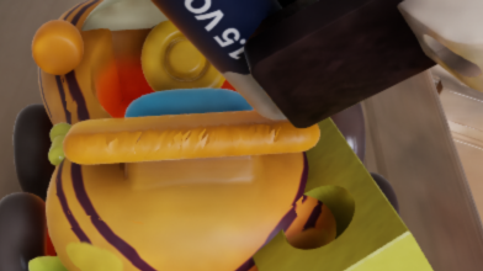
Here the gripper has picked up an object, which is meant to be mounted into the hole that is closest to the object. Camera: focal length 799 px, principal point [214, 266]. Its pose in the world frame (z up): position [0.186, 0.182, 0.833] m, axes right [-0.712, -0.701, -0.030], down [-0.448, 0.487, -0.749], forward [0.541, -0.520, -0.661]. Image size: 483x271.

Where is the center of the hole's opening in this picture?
[317, 216]

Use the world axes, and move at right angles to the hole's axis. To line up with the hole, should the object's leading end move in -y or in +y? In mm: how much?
10.1 mm +y

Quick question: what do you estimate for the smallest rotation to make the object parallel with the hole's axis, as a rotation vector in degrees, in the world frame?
[12, 10, -8]

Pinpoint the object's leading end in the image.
[289, 87]

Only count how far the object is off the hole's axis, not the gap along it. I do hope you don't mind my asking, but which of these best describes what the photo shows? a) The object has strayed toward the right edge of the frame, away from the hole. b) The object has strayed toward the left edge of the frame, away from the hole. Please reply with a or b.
a

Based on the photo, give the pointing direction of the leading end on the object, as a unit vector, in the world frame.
[-0.02, -0.62, -0.78]

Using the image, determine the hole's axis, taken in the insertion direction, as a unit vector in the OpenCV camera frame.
[0.50, 0.55, 0.67]

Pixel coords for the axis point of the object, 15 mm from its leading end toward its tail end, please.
[252, 43]

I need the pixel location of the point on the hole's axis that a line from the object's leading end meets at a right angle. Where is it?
[260, 136]

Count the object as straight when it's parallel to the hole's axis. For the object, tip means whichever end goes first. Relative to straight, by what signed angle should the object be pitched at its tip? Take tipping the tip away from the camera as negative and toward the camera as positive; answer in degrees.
+17°

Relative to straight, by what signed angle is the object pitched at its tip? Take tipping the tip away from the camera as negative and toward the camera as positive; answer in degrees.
-17°

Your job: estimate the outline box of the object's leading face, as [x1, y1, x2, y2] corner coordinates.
[254, 52, 326, 123]

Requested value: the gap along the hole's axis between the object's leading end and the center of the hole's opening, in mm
23.6

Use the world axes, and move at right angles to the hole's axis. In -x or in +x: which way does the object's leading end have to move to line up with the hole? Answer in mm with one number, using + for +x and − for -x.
-2.3

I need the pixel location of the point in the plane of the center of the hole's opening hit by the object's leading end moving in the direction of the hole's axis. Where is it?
[342, 171]

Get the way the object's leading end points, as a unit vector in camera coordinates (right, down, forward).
[0.47, 0.29, 0.83]

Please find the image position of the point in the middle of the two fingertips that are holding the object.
[255, 48]

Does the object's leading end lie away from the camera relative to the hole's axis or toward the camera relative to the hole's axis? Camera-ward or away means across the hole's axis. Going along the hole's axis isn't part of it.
away
